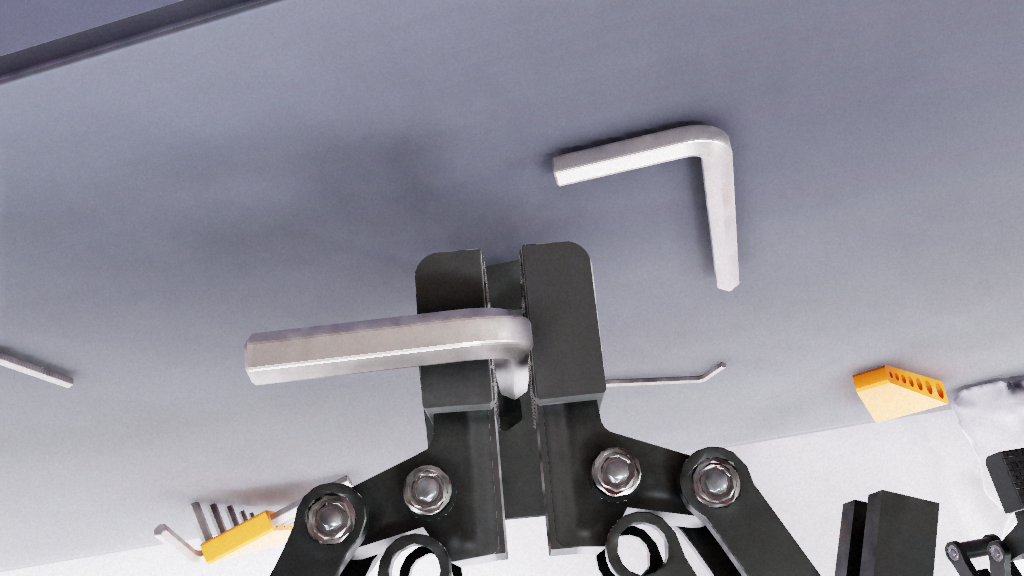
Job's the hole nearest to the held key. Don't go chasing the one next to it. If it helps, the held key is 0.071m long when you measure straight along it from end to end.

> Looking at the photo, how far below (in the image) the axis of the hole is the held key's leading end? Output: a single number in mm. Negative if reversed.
-4.8

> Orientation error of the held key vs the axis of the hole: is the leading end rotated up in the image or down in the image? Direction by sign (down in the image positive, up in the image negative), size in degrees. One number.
7.6

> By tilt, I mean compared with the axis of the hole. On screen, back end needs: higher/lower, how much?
Lower, 7.6°

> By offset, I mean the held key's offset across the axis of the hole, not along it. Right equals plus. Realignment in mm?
-1.9 mm
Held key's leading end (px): (513, 384)
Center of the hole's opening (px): (503, 411)
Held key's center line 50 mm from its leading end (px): (511, 351)
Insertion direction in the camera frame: [0.19, 0.05, 0.98]
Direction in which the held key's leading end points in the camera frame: [0.01, 0.19, 0.98]
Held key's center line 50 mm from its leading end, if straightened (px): (436, 404)
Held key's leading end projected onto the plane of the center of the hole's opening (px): (514, 384)
